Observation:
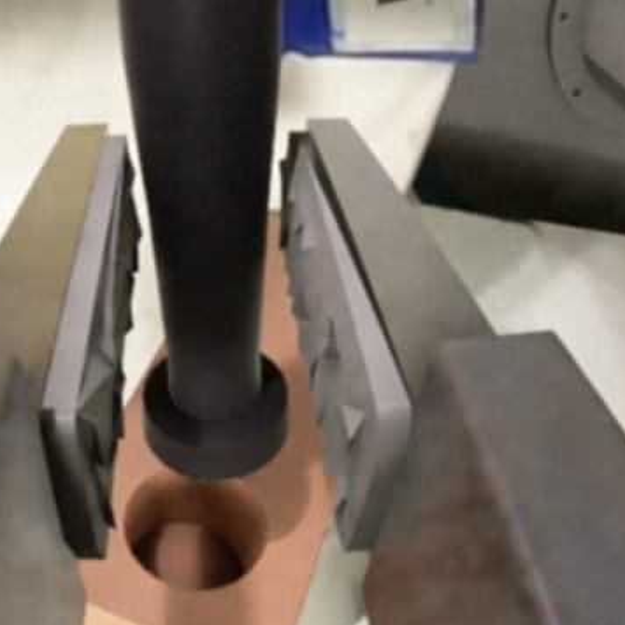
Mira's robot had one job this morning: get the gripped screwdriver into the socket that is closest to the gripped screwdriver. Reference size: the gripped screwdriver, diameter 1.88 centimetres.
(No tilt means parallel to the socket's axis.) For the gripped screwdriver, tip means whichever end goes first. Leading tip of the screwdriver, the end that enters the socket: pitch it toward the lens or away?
Away
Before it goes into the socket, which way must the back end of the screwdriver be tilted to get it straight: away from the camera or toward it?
The back end must be tilted 2° toward the camera.
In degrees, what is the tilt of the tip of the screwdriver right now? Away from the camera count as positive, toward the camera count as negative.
-2°
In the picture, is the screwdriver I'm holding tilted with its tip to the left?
No
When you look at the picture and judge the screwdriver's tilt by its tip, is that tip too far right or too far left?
The tip is too far right.
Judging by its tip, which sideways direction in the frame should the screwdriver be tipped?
Left
